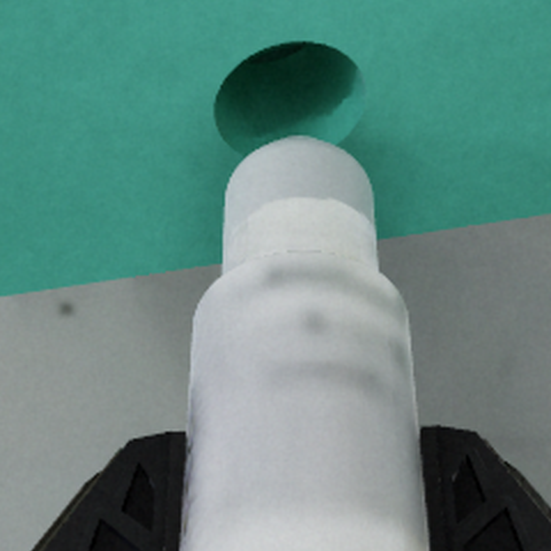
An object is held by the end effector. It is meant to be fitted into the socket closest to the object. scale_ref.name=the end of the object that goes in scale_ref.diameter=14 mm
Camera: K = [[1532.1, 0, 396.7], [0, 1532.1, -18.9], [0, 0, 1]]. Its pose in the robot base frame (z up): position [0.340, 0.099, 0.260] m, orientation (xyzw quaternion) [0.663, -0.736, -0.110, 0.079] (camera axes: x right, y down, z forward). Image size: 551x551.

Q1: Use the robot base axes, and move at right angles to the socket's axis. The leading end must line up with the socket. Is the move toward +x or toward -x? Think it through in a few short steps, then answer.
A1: Move to the right ≈ 0.7 mm, along [0.14, -0.97, -0.19]
Move further from the camera ≈ -4.4 mm, along [-0.93, -0.06, -0.37]
x: 0.7 × 0.14 + -4.4 × -0.93 = 4.2 mm
=> +x

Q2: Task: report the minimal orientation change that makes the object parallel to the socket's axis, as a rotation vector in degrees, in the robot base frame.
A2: [9, 0, 4]

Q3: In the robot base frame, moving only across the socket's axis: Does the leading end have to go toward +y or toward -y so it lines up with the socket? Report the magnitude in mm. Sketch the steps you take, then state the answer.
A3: Move to the right ≈ 0.7 mm, along [0.14, -0.97, -0.19]
Move further from the camera ≈ -4.4 mm, along [-0.93, -0.06, -0.37]
y: 0.7 × -0.97 + -4.4 × -0.06 = -0.4 mm
=> -y, 0.4 mm

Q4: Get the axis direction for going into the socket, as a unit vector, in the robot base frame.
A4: [0.35, 0.23, -0.91]

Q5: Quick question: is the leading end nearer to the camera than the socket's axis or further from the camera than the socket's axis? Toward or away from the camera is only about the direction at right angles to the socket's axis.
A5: Further

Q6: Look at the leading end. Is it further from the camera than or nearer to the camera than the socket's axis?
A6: Further
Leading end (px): [298, 158]
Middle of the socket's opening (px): [290, 104]
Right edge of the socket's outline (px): [365, 82]
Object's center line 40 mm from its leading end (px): [304, 511]
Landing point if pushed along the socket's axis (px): [293, 138]
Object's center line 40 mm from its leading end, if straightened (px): [393, 495]
